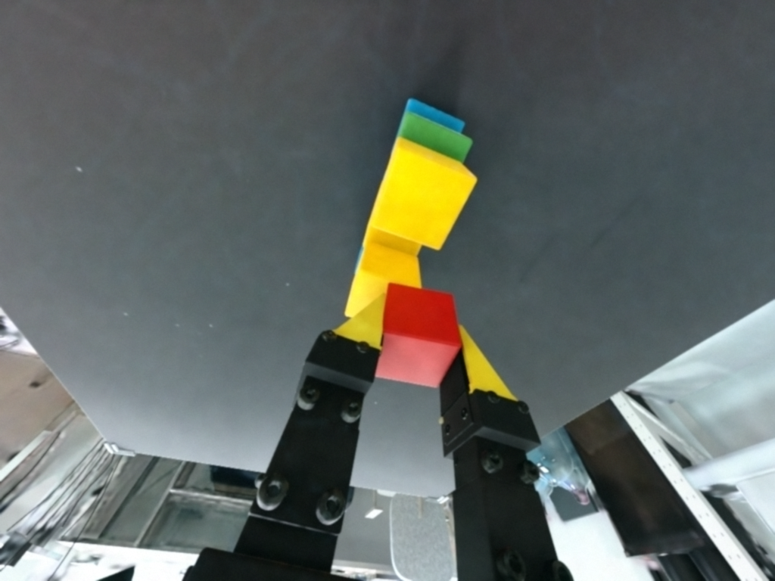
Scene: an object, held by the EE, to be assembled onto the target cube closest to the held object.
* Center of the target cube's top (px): (381, 303)
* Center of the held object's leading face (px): (413, 310)
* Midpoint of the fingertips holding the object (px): (412, 320)
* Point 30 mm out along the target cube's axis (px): (377, 352)
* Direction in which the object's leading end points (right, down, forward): [0.09, -0.62, 0.78]
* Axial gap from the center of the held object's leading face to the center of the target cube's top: 2 mm
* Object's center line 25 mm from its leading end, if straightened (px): (416, 351)
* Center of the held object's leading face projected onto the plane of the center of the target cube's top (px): (413, 308)
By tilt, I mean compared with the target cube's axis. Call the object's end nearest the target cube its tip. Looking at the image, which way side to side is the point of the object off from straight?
Right
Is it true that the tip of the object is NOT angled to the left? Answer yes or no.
yes
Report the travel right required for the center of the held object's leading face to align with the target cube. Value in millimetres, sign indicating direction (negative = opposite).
-15
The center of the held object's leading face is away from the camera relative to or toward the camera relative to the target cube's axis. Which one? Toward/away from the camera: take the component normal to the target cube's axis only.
Away
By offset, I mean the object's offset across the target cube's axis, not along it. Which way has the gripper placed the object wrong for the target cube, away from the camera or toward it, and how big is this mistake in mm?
Away from the camera, 3 mm.
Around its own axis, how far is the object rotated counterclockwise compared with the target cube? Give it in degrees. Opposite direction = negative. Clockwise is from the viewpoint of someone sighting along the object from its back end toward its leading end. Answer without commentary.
9
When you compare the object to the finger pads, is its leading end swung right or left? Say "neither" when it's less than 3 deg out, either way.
neither
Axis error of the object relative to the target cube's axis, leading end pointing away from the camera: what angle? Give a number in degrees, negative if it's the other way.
-2
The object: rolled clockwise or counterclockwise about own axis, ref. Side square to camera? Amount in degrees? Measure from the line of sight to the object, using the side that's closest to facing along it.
Clockwise, 13 deg
